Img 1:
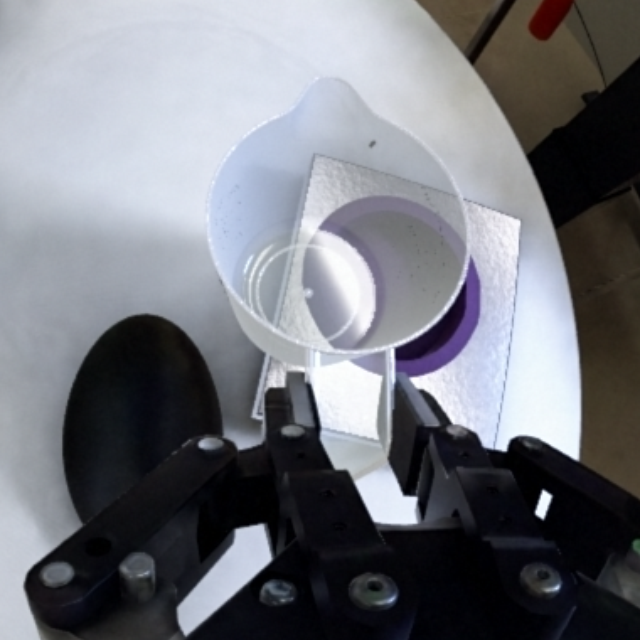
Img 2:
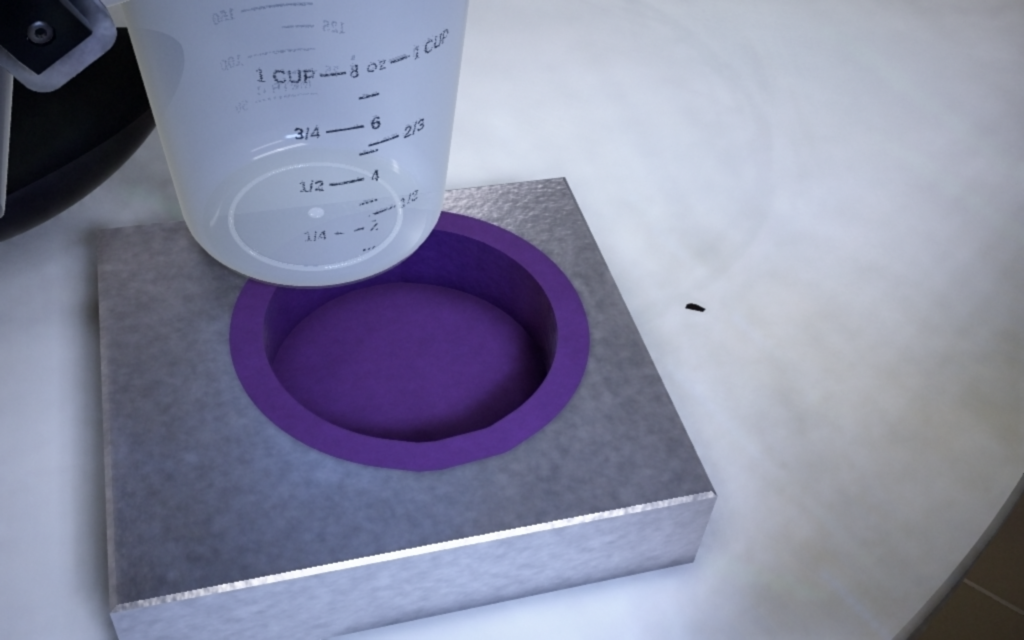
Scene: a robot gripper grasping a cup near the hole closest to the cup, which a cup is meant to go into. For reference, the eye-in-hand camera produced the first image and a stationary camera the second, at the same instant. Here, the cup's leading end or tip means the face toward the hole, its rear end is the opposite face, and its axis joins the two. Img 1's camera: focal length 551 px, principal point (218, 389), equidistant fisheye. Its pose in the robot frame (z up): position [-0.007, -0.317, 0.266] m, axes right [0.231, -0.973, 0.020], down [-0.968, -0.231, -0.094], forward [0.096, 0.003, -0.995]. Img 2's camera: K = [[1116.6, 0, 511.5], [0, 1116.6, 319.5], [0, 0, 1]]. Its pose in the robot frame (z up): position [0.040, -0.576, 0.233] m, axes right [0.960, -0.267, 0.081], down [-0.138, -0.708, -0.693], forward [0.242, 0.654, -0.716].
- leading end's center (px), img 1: (307, 293)
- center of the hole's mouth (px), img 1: (396, 283)
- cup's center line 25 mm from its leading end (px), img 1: (315, 277)
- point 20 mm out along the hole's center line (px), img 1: (411, 270)
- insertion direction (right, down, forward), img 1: [-0.02, 0.09, 1.00]
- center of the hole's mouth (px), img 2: (411, 324)
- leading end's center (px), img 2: (316, 215)
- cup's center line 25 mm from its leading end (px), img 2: (310, 138)
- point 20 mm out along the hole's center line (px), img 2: (412, 266)
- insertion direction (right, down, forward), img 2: [-0.08, 0.69, 0.72]
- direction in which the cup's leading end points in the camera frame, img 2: [-0.06, 0.73, 0.69]
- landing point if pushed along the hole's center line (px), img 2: (317, 227)
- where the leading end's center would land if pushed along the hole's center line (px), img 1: (306, 296)

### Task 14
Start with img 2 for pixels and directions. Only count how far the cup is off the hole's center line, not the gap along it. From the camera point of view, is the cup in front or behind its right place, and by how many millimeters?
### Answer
Behind, 37.3 mm

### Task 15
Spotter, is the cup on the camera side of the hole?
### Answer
No

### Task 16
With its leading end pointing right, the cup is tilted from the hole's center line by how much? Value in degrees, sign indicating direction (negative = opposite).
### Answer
1.0

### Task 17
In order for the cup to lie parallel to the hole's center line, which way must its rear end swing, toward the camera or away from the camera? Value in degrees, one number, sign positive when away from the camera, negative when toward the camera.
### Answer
-2.6

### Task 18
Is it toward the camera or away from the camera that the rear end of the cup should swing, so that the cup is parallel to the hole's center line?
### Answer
toward

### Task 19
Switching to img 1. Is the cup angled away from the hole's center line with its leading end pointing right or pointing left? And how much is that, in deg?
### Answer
2.8° right

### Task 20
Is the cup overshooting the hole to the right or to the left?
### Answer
left

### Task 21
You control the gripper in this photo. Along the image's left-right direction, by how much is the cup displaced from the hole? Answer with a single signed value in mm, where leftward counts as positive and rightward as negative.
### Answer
+43.7 mm
